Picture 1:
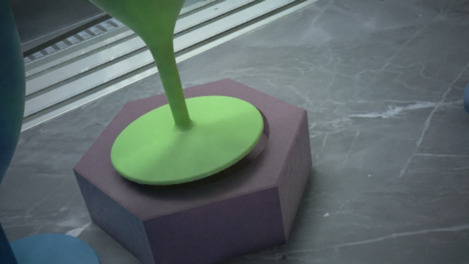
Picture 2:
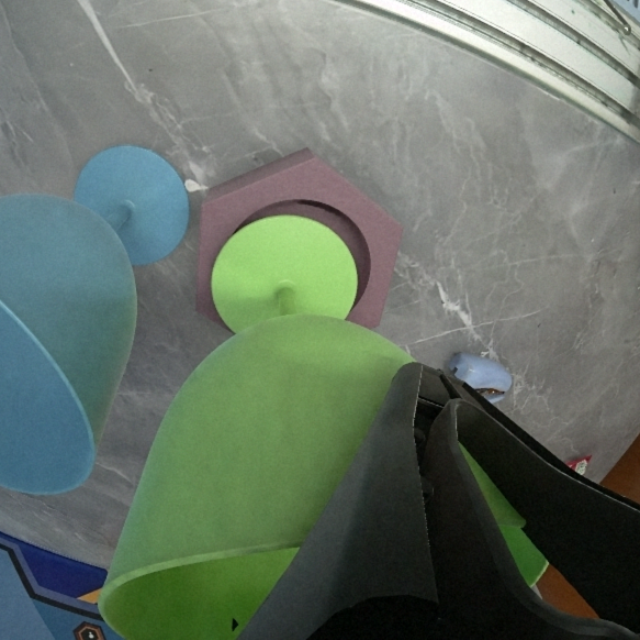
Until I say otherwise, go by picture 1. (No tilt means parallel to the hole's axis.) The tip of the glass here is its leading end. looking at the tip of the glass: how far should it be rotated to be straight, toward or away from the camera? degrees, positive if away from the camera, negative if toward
+4°
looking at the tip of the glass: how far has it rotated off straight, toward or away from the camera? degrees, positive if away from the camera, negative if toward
-4°
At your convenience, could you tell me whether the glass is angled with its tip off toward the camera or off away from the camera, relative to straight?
Toward
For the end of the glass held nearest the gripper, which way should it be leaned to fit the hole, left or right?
right
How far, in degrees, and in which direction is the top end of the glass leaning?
3° to the left
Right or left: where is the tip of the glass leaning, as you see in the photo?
right
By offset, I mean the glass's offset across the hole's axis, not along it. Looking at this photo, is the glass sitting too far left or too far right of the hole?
It's sitting too far left.
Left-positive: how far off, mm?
2.1 mm
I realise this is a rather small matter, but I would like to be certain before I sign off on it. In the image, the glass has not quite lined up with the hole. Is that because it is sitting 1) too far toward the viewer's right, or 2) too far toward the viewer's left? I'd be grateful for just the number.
2
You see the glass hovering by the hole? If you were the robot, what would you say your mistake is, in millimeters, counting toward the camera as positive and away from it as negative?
+8.2 mm
